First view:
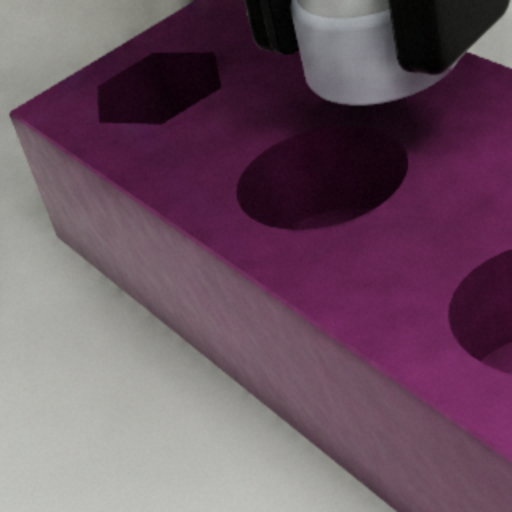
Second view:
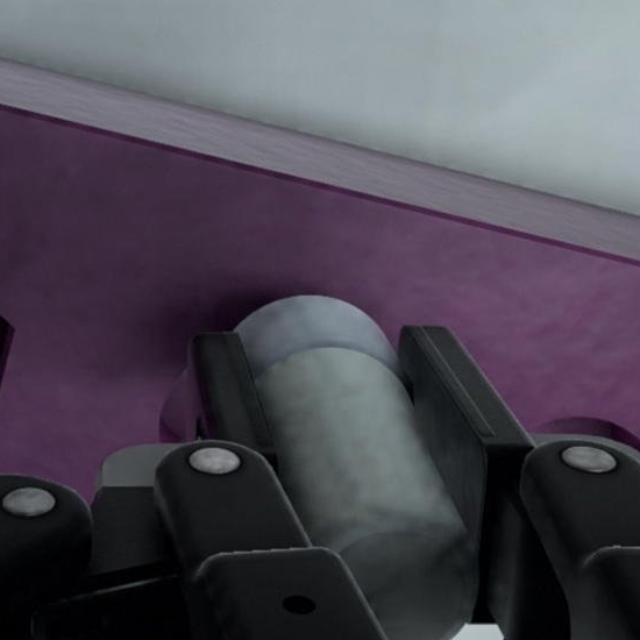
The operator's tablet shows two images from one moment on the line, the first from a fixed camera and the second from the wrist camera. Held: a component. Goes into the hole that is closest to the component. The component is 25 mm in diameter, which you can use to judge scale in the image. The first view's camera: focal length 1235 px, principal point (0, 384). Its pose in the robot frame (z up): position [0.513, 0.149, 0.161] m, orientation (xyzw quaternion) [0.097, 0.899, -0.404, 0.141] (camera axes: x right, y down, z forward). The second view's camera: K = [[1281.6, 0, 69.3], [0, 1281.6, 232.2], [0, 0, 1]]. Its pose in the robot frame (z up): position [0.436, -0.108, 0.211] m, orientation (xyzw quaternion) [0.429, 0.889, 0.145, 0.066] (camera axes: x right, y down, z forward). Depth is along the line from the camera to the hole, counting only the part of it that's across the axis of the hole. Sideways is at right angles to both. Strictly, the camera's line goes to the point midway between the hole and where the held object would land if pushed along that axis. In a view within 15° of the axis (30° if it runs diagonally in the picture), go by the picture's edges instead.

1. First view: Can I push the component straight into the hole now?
Not yet. Shift the component 13.1 mm left and 8.2 mm towards the camera. Then guide it straight in.
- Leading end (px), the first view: (383, 61)
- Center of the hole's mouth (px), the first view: (320, 176)
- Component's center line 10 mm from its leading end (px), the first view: (374, 7)
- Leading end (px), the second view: (303, 377)
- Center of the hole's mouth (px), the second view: (252, 427)
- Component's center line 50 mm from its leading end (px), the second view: (388, 587)
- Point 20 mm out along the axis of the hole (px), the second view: (273, 494)
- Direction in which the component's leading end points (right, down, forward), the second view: [0.00, -0.32, 0.95]
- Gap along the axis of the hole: 13.9 mm
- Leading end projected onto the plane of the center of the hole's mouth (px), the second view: (286, 338)
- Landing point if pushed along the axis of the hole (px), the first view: (394, 131)
